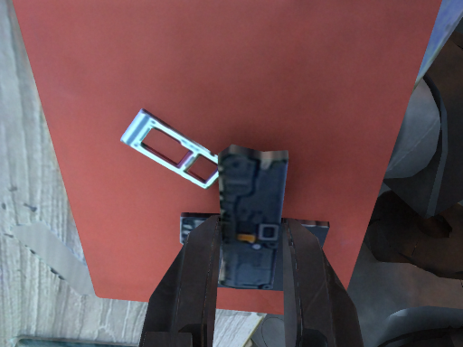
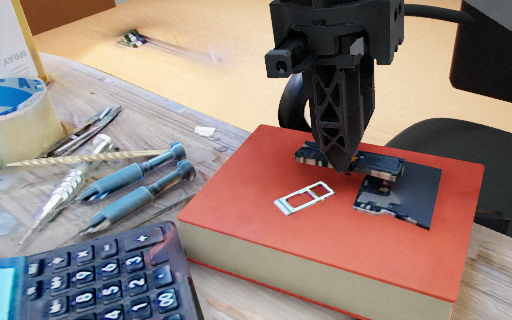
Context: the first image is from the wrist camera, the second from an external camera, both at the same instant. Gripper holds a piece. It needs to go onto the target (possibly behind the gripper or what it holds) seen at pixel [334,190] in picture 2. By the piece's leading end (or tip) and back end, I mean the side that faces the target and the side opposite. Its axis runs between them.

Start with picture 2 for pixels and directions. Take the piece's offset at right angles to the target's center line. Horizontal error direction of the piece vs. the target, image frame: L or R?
R
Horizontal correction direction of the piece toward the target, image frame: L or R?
L
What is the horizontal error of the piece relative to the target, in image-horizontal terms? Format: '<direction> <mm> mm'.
right 8 mm
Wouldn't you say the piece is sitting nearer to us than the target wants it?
No
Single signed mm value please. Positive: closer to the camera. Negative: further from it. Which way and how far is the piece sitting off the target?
-11
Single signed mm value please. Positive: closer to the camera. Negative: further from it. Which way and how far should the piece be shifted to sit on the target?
11
